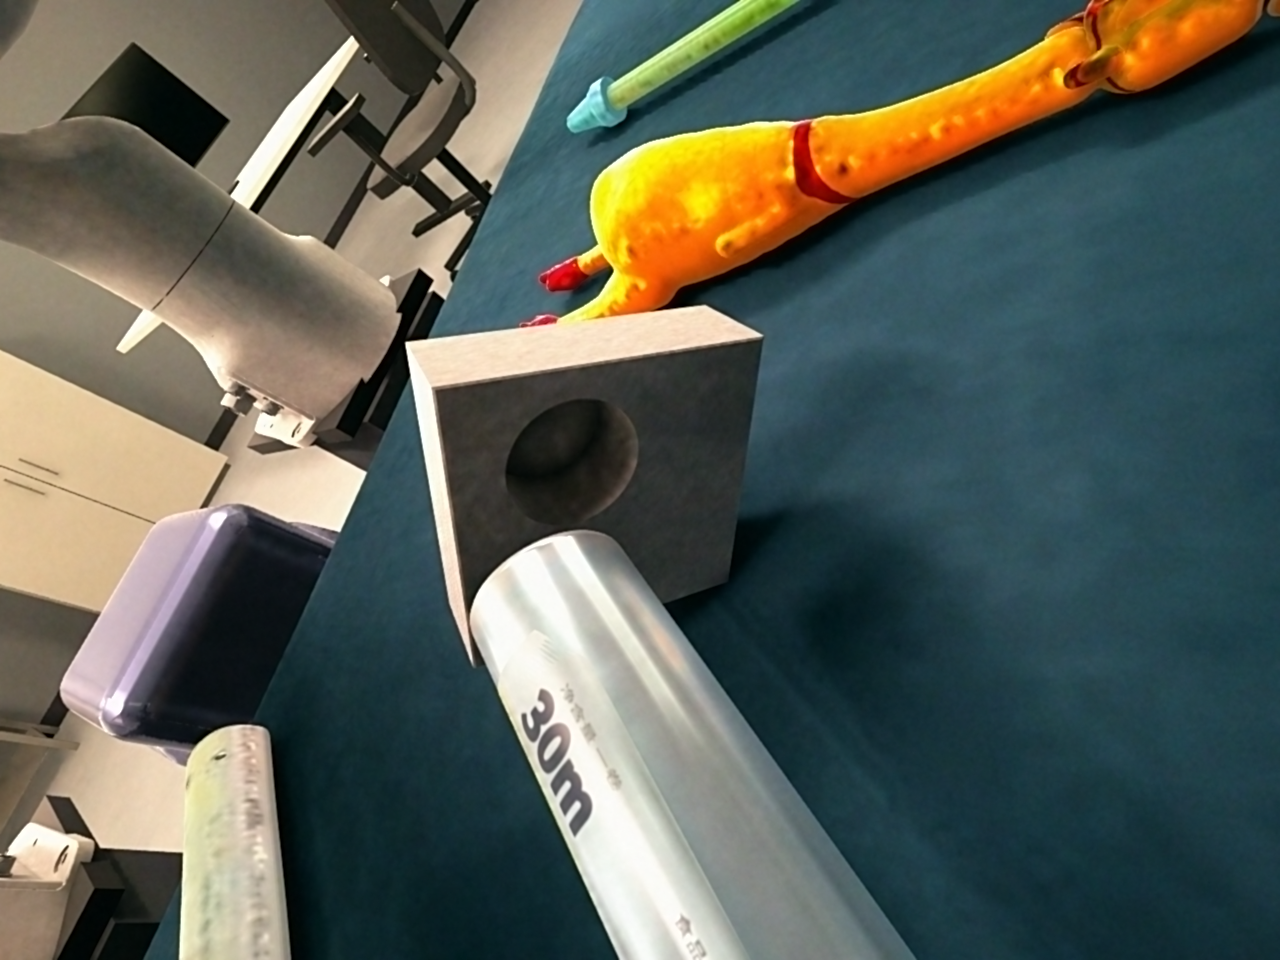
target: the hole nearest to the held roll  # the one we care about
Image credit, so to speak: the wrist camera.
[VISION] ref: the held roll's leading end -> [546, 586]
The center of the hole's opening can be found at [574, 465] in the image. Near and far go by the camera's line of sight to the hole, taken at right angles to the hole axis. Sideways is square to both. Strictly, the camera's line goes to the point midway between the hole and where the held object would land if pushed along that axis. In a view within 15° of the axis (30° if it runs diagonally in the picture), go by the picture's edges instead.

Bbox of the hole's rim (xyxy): [505, 398, 638, 525]
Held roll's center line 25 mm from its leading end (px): [598, 675]
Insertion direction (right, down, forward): [-0.46, -0.49, 0.74]
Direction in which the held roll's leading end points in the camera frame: [-0.51, -0.63, 0.59]
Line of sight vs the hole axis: 37 degrees
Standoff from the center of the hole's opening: 32 mm
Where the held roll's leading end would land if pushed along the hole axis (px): [504, 512]

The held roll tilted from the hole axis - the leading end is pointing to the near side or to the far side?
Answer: Near side

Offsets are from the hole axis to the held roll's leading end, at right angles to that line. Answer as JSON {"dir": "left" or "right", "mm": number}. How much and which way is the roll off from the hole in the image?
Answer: {"dir": "left", "mm": 23}

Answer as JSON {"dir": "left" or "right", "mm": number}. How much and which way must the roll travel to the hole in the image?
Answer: {"dir": "right", "mm": 23}
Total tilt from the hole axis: 12 degrees
